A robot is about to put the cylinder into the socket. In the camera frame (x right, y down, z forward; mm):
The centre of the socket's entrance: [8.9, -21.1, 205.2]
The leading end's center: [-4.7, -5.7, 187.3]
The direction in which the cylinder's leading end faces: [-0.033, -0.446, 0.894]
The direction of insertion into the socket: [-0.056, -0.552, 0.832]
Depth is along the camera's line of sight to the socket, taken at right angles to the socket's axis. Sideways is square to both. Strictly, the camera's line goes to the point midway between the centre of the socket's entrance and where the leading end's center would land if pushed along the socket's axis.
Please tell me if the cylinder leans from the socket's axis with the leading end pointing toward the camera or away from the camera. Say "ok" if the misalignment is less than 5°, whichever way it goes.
Away

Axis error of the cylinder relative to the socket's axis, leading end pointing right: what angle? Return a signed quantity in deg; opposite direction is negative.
0

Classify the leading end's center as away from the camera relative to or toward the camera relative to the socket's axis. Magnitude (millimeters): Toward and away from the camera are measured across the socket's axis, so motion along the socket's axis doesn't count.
Away, 1.1 mm

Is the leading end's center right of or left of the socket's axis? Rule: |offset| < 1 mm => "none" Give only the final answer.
Left
